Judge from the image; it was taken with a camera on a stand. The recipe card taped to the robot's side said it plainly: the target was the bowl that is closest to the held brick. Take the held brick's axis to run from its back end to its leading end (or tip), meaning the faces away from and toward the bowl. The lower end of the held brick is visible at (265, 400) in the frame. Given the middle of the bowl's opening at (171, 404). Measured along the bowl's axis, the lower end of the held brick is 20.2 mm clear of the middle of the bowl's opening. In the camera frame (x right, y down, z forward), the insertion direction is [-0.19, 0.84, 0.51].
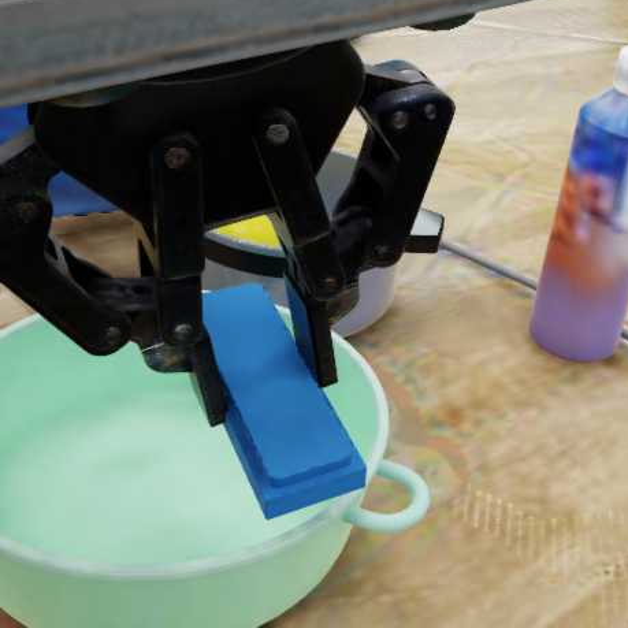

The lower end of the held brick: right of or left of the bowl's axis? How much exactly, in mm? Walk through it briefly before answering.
Leading end at (265, 400), bowl at (171, 404)
Gap along the axis ≈ 20.2 mm
Pushed straight in, it lands at (262, 445)
Its miss has a component of 92.1 px right
Scale that way ≈ 2.99 px/mm
Offset = 92.1 / 2.99 = 30.8 mm
Answer: 30.8 mm right
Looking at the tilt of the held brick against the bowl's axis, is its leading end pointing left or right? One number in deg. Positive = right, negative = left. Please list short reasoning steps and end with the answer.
Leading end at (265, 400)
10 mm back along its center line: (264, 378)
If it were straight, that would be at (266, 376)
The difference has a component of 2.3 px left
At about 3.13 px/mm, that's 2.3 / 3.13 = 0.7 mm
Its back end leans asin(0.7 / 10) = 4° that way, so its leading end points right
Answer: 4
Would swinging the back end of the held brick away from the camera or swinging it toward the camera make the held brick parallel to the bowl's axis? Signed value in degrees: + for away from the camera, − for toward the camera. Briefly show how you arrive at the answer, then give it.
If it were straight, the held brick would be seen about 51° from end-on
It's seen about 45° from end-on
Its back end leans 51 - 45 = 6° toward the camera, so its leading end points away from the camera
Answer: 6
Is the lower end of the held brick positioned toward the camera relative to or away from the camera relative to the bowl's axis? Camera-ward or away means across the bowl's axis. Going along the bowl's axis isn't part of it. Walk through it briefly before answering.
Leading end at (265, 400), bowl at (171, 404)
Gap along the axis ≈ 20.2 mm
Pushed straight in, it lands at (262, 445)
Its miss has a component of 42.5 px toward the camera
Scale that way ≈ 1.86 px/mm
Offset = 42.5 / 1.86 = 22.8 mm
Answer: toward
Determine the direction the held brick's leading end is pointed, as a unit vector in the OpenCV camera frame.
[-0.15, 0.77, 0.62]
